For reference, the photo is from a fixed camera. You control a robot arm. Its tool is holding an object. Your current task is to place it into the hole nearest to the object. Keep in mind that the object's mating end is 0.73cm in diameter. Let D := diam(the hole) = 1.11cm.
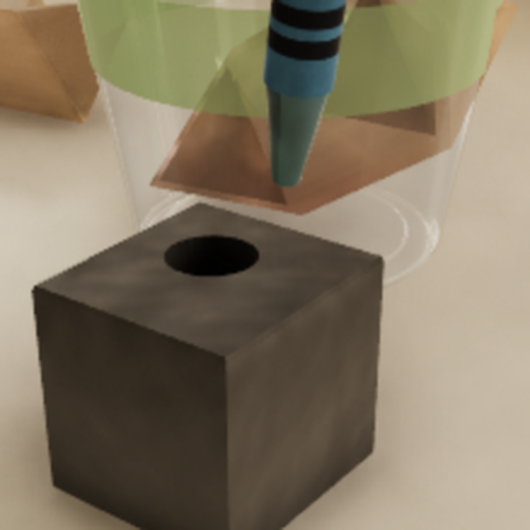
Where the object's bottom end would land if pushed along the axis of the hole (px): (284,241)
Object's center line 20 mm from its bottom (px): (306,18)
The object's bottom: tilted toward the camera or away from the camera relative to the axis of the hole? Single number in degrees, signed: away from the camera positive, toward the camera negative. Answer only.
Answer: 9
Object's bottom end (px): (285,181)
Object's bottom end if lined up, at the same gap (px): (210,195)
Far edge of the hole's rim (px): (212,235)
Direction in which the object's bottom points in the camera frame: [-0.08, 0.76, 0.65]
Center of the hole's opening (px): (211,255)
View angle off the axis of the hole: 65 degrees
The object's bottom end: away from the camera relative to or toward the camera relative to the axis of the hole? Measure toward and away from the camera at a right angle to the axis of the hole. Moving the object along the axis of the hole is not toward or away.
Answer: Away
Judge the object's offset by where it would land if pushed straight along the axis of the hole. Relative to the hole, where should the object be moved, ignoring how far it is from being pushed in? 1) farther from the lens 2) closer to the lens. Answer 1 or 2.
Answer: 2
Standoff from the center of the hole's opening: 7.5 mm
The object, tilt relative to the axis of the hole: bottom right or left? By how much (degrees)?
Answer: Left, 6 degrees
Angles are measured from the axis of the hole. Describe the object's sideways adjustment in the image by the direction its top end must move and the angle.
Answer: Left, 6°
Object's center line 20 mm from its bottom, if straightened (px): (287,7)
